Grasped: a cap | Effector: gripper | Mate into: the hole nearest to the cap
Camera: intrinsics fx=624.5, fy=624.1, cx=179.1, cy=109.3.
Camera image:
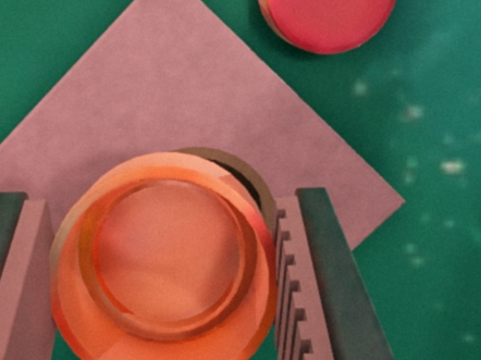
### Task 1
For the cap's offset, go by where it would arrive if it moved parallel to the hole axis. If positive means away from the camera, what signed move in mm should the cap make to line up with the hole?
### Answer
+15.0 mm
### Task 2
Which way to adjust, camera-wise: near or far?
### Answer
Far.
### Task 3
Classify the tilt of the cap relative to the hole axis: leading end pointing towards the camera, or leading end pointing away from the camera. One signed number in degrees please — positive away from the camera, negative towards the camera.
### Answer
9
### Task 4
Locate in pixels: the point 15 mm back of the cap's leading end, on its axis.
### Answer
[166, 280]
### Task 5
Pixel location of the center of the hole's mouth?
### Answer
[195, 225]
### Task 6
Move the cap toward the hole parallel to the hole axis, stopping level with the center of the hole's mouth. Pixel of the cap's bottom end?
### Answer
[172, 166]
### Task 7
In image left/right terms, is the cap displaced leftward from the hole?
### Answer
Yes
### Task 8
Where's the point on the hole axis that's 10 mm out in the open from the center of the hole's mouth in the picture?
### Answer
[196, 243]
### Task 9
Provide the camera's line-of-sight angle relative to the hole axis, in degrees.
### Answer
23°
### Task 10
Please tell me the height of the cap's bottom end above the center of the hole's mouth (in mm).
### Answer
45.7 mm
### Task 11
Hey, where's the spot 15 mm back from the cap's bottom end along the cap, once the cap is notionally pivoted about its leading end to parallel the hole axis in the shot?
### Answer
[165, 296]
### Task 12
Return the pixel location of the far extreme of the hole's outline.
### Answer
[195, 291]
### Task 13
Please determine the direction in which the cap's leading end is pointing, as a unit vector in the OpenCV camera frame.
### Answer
[0.00, -0.06, 1.00]
